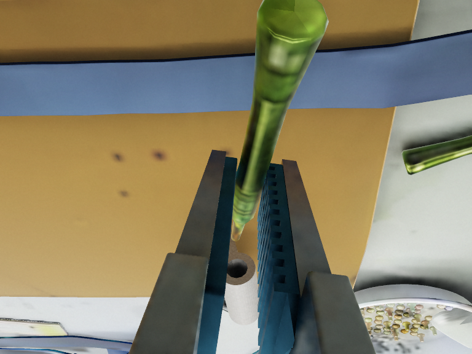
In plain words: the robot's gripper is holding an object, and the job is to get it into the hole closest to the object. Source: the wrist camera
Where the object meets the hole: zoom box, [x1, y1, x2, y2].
[140, 170, 310, 340]
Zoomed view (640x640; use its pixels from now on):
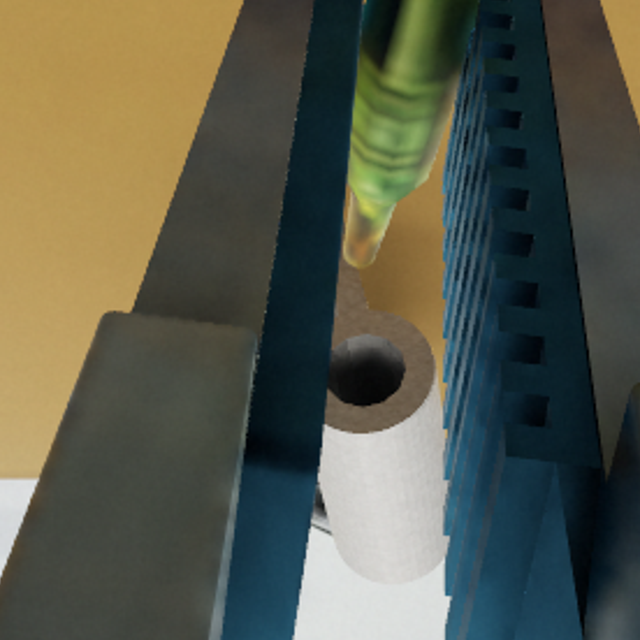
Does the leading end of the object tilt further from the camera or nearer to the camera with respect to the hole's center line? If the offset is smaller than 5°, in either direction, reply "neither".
Further
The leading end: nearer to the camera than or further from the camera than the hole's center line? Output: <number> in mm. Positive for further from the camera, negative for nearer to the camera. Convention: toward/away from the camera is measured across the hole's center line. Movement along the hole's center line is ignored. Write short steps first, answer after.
Leading end at [359, 251], hole at [364, 369]
Gap along the axis ≈ 29.5 mm
Pushed straight in, it lands at [387, 408]
Its miss has a component of 42.0 px nearer to the camera
Scale that way ≈ 8.16 px/mm
Offset = 42.0 / 8.16 = 5.1 mm
Answer: -5.1
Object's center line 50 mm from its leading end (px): [423, 9]
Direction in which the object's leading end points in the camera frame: [-0.08, 0.45, 0.89]
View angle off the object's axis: 19°
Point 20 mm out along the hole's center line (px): [345, 267]
